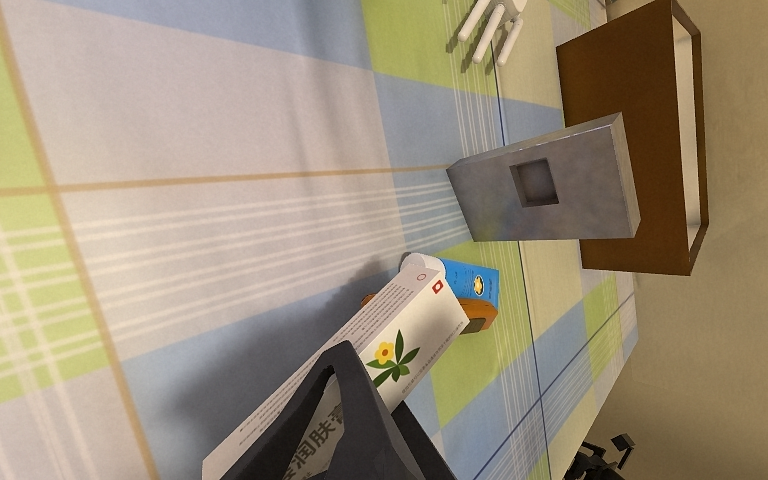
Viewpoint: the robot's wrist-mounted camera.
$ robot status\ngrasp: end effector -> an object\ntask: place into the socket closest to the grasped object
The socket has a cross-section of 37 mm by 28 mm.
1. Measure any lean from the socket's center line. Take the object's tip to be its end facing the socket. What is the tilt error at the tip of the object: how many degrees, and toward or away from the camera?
12° toward the camera

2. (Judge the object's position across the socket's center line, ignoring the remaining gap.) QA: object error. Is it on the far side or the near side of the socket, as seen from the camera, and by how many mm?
Far side, 6 mm

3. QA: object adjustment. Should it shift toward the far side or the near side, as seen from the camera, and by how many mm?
Near side, 6 mm
